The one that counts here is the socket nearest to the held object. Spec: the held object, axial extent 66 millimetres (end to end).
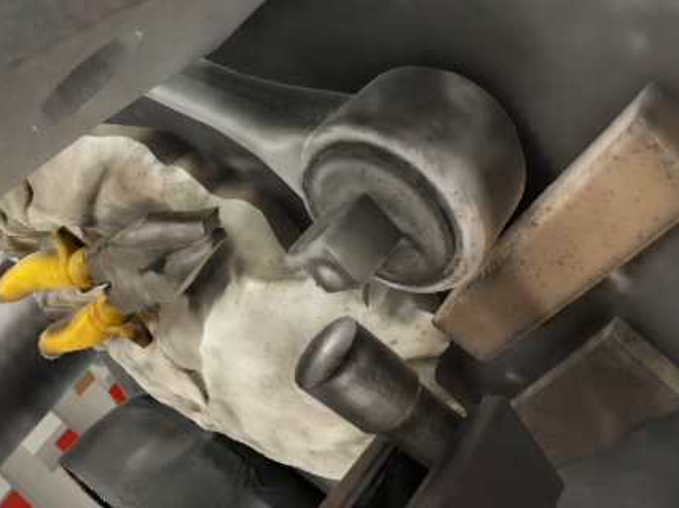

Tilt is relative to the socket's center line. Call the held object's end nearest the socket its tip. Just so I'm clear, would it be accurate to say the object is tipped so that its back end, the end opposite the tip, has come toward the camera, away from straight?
No

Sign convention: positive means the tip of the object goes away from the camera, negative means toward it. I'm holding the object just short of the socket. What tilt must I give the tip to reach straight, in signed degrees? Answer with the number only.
2.5

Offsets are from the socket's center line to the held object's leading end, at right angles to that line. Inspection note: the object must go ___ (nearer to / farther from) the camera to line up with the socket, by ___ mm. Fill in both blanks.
Nearer to, 3.5 mm

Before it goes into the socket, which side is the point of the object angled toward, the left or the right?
It's angled toward the left.

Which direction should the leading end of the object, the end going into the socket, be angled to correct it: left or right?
right

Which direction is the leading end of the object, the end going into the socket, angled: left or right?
left
